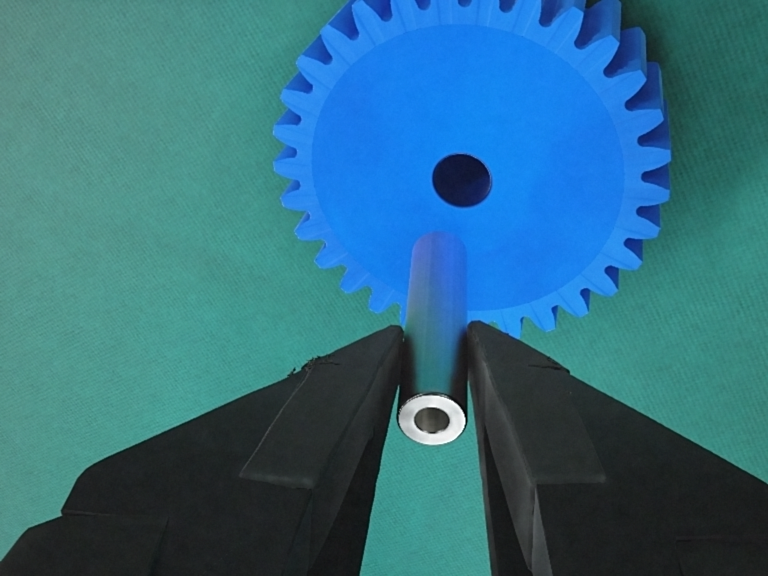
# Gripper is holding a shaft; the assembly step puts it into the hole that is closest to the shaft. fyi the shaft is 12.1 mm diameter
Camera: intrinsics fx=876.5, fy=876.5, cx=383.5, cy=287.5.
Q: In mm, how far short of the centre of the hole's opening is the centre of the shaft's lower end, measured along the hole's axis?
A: 30 mm
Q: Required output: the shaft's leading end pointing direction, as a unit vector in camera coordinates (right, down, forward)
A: [0.08, -0.56, 0.82]
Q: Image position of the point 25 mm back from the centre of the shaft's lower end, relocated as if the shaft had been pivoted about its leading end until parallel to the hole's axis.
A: [416, 319]
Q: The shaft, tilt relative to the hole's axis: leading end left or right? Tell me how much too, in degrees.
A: 8.7° left
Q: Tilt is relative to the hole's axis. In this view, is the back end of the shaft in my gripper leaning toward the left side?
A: No
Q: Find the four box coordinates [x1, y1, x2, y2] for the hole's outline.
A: [433, 154, 490, 206]
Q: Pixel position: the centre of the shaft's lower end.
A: [439, 253]
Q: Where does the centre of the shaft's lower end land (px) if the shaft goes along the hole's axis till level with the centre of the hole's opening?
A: [461, 192]
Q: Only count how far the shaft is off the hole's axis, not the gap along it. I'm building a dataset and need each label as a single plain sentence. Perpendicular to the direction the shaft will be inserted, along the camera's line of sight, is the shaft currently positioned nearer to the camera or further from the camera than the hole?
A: It is positioned further from the camera.
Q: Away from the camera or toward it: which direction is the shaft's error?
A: Away from the camera.
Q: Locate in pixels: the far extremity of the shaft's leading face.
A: [431, 275]
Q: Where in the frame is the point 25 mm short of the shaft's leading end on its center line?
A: [436, 321]
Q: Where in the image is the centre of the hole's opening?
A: [461, 181]
